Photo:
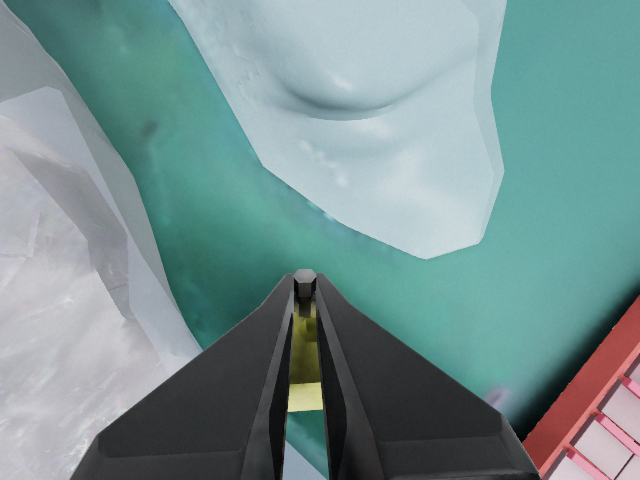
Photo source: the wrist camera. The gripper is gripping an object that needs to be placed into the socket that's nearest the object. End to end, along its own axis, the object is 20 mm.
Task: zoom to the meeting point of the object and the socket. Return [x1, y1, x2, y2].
[270, 270, 380, 380]
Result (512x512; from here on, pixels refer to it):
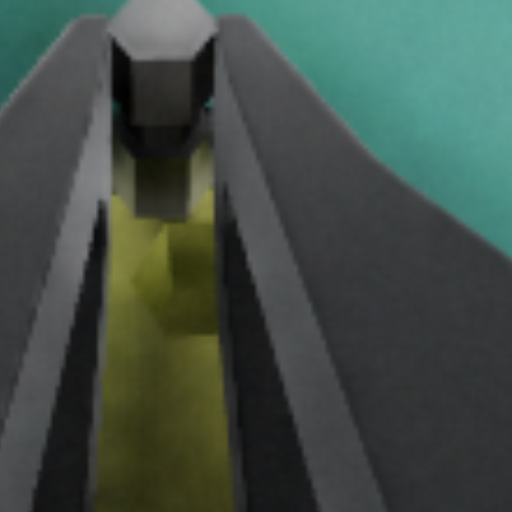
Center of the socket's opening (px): [200, 276]
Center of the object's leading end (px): [161, 186]
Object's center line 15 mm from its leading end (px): [162, 65]
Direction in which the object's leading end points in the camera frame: [-0.04, 0.86, 0.51]
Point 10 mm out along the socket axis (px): [195, 213]
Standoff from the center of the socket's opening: 5 mm
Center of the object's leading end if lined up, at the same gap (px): [198, 244]
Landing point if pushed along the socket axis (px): [164, 219]

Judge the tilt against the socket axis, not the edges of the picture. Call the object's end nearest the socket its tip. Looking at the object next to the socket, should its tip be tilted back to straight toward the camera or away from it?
Its tip should be tilted back away from the camera.

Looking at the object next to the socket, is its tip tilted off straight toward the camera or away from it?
Its tip is tilted off toward the camera.

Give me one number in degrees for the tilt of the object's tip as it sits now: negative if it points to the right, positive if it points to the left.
+4°

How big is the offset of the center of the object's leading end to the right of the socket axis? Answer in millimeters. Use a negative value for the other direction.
-3

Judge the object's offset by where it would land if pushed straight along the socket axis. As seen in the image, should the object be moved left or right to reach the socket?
Right

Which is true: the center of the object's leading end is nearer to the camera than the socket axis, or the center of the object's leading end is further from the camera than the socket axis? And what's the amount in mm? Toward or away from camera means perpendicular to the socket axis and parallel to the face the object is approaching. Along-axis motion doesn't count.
7 mm further

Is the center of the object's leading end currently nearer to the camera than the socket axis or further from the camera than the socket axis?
Further
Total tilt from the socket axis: 9 deg
